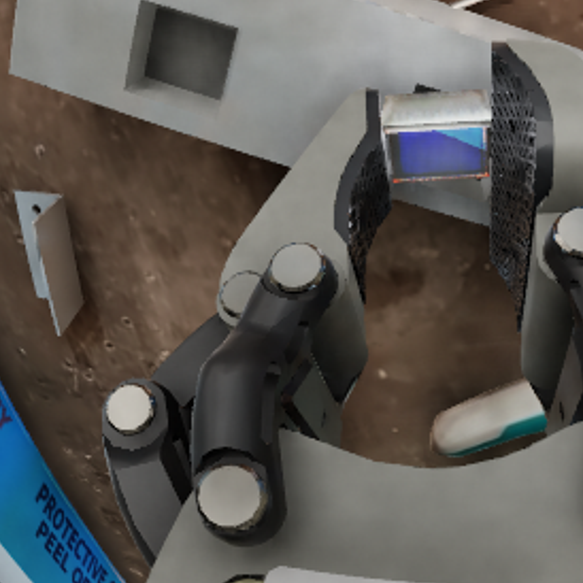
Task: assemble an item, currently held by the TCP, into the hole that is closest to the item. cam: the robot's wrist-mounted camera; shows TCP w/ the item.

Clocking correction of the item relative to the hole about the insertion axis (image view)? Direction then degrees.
CW 22.2 deg
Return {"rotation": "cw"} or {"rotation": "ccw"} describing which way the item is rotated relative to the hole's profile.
{"rotation": "ccw"}
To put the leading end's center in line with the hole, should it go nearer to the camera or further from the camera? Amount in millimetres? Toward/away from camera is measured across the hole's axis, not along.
further, 3 mm
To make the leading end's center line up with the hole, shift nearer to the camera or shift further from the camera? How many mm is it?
further, 3 mm
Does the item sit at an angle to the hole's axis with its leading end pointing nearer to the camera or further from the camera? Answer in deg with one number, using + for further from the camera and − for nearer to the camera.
2.7
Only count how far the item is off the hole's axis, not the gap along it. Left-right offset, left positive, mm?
3 mm
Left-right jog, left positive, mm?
-3 mm
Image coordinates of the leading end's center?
(438, 135)
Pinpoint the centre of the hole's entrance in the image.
(452, 145)
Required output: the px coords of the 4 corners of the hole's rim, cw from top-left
(416, 83), (520, 116), (485, 202), (386, 173)
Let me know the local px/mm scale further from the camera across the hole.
4.2
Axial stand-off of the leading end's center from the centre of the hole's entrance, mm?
2 mm
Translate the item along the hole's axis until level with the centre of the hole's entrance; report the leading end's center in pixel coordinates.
(438, 132)
